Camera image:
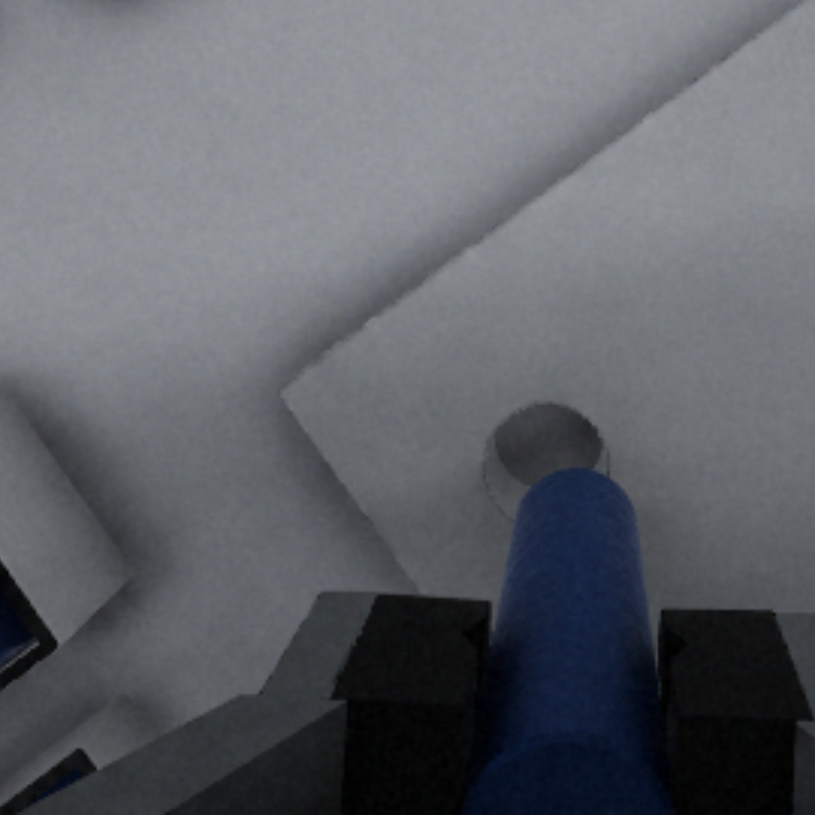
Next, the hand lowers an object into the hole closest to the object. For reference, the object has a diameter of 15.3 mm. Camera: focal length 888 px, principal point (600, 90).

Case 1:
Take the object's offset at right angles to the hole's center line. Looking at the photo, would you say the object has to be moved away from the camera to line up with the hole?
No
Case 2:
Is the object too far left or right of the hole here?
right
